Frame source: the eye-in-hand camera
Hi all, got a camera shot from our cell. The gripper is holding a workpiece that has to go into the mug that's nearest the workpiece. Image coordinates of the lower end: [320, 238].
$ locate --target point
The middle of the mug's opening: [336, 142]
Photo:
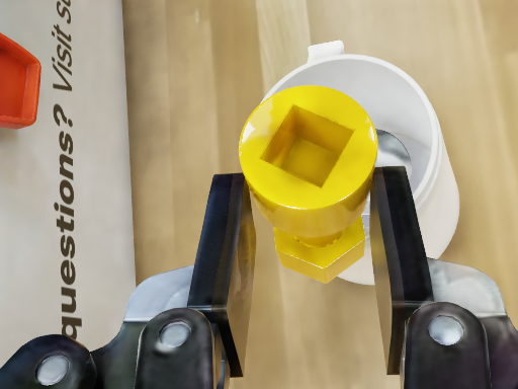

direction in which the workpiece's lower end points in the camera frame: [0.13, 0.36, 0.92]
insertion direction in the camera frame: [0.32, 0.27, 0.91]
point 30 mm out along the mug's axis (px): [315, 105]
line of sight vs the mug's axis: 24°
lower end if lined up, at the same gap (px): [334, 138]
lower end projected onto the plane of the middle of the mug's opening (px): [322, 241]
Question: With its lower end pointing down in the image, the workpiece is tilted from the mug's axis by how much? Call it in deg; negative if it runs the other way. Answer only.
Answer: 5
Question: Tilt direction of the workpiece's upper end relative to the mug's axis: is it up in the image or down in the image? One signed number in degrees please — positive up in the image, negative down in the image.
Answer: 5
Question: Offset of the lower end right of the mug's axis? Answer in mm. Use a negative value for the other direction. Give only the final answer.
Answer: -5.6
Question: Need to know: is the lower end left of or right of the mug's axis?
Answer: left
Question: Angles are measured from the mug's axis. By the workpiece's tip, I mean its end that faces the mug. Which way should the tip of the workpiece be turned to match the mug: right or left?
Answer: Right
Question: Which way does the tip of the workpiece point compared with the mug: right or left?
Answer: Left
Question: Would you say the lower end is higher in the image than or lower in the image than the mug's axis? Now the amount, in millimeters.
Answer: lower, 32.1 mm
